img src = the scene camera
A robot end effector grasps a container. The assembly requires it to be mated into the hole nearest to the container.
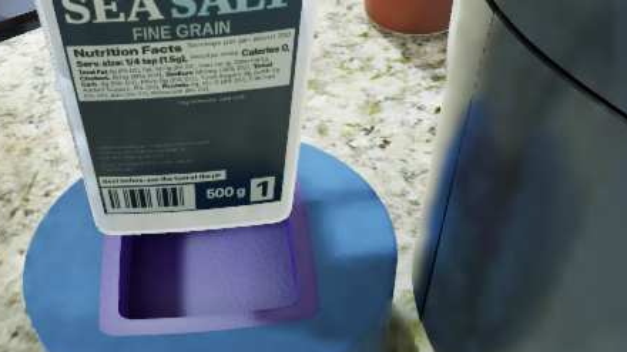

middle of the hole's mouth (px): (205,246)
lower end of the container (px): (188,155)
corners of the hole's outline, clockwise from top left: (123,195), (284,179), (302,307), (115,323)
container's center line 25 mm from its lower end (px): (185,112)
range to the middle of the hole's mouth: 33.6 cm
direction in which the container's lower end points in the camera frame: [0.05, 0.46, 0.89]
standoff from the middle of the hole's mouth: 47 mm
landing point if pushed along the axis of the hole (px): (201,239)
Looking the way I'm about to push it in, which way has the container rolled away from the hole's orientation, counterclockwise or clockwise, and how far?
Counterclockwise, 1.7°.
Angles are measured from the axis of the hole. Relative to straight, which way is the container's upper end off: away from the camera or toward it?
Its upper end is off toward the camera.
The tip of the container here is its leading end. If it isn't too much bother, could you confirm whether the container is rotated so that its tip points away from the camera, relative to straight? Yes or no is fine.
Yes
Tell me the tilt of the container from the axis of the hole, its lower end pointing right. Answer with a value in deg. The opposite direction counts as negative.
-2.9
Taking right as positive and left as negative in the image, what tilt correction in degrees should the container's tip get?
2.9°
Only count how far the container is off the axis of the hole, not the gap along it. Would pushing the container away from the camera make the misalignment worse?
Yes
